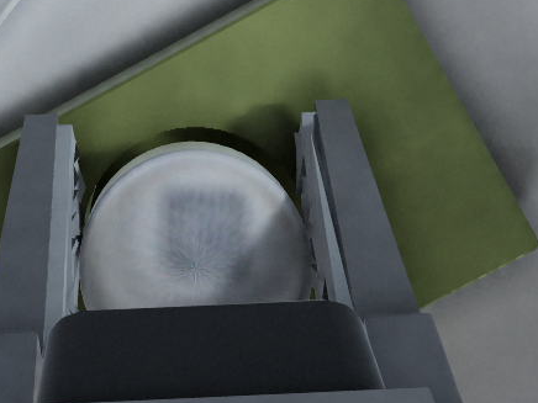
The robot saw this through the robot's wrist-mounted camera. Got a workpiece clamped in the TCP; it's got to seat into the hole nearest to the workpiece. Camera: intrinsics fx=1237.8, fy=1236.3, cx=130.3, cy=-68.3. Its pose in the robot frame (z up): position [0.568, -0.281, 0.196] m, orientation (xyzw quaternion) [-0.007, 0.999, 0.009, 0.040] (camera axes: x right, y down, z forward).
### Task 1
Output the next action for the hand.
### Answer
Swing the workpiece's tail end 7 deg to the far side, pivoting on its leading end. Then slide it straight in.

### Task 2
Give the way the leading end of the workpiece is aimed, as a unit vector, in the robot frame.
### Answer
[0.05, 0.13, -0.99]

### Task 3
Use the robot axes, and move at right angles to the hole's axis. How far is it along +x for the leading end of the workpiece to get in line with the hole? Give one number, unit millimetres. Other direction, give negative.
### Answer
0

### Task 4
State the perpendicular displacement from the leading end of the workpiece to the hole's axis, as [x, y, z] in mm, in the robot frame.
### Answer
[-0.2, 0.3, 0.0]

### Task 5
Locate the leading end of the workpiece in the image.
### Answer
(193, 252)

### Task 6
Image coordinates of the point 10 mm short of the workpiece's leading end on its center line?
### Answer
(195, 263)

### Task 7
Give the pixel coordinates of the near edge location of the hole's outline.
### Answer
(207, 127)

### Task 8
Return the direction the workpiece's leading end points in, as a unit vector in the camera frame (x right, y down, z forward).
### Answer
[0.03, 0.11, 0.99]

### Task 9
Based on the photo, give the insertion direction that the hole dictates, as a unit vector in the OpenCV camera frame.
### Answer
[0.08, -0.02, 1.00]

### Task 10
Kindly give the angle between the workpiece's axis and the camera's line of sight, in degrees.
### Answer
8 deg

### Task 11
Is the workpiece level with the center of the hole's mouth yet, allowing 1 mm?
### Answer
No

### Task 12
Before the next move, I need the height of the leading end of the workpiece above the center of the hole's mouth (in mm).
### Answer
7 mm

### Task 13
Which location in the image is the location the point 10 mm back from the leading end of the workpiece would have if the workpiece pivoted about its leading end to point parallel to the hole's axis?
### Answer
(191, 273)

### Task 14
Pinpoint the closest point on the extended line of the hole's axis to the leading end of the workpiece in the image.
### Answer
(194, 254)

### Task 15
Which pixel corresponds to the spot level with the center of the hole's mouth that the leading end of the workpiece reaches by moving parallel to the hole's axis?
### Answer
(195, 238)
